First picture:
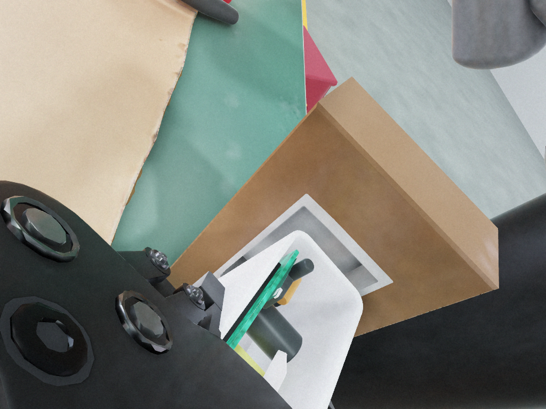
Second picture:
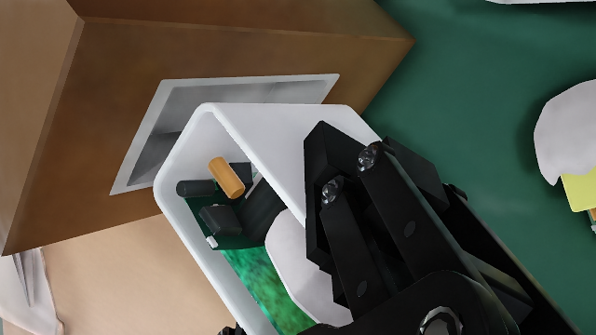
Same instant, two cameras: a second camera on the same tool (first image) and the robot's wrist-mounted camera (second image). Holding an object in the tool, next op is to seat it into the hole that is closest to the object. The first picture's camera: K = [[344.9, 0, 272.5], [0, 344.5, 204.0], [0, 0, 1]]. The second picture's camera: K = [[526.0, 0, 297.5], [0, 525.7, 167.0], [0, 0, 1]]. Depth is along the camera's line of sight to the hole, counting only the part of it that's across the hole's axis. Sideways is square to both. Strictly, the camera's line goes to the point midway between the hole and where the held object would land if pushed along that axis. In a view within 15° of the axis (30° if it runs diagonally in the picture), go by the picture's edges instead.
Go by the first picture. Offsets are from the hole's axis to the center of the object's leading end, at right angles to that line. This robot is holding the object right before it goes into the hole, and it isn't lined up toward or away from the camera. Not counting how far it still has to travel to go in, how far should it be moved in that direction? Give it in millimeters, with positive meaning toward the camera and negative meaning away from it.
+3.1 mm

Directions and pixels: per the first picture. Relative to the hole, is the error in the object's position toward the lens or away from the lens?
Away from the lens

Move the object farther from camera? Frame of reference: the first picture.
No

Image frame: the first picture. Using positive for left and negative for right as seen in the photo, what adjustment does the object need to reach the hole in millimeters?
-0.8 mm

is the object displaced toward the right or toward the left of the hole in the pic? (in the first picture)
toward the left

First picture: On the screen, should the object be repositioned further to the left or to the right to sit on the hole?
It should be repositioned further to the right.

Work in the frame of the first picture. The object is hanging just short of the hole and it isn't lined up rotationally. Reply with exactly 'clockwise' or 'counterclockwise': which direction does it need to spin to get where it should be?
counterclockwise
